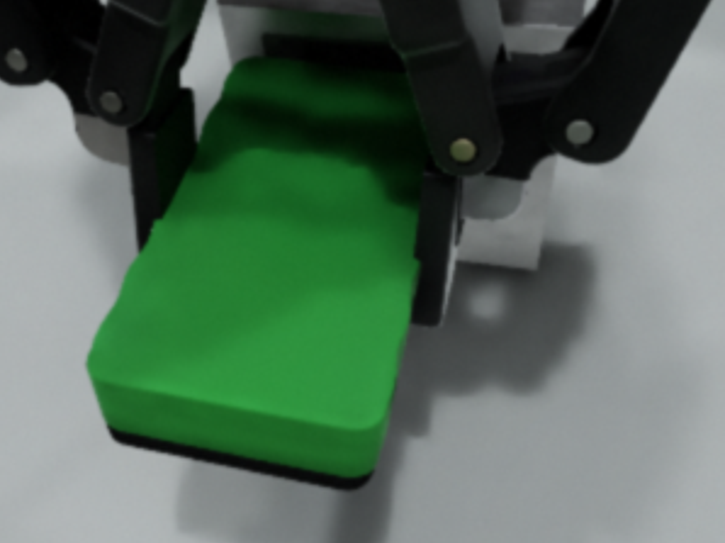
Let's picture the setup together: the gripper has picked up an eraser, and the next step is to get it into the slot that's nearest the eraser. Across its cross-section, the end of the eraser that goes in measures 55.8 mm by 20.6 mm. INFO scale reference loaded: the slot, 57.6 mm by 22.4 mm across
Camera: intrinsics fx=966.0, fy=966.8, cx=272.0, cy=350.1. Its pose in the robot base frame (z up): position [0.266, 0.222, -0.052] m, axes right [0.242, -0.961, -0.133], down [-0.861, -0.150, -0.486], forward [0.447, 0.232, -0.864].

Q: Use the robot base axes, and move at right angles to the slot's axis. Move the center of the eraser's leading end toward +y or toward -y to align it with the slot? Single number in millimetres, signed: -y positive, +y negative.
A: 11.6
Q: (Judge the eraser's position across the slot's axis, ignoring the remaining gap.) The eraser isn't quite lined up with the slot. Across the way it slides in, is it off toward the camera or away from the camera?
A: away
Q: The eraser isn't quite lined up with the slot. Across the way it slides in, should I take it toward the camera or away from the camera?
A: toward
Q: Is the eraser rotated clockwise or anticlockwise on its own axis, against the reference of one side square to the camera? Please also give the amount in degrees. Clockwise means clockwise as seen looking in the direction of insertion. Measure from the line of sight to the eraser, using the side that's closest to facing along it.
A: 16 degrees anticlockwise
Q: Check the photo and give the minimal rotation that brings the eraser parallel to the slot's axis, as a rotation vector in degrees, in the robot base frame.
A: [0, -11, 0]
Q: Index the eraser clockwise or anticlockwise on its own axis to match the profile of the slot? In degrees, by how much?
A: 2 degrees anticlockwise
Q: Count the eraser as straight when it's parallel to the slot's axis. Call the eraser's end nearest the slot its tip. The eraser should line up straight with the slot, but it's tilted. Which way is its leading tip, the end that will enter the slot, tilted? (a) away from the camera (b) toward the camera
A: a
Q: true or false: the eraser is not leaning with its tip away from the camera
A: false
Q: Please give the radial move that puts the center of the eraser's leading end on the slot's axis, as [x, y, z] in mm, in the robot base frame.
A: [0.0, -11.6, 3.7]
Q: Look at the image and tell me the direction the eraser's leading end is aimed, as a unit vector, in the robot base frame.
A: [0.98, 0.00, -0.19]
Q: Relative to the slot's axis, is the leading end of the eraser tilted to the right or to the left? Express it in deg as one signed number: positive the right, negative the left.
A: 3
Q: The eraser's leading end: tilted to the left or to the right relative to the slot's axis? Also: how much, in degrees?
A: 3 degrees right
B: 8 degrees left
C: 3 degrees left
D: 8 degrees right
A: A
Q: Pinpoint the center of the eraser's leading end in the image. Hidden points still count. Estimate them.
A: [348, 99]
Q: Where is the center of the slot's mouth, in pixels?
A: [397, 83]
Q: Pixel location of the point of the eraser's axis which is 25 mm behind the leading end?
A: [325, 164]
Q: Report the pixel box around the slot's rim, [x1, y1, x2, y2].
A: [278, 40, 523, 123]
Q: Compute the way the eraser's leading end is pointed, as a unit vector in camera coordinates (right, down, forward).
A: [0.27, -0.75, 0.60]
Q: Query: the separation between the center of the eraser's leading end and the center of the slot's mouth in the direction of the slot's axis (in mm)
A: 3.2
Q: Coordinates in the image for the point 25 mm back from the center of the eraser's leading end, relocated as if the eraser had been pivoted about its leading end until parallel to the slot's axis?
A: [326, 179]
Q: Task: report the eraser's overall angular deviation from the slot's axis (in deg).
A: 11
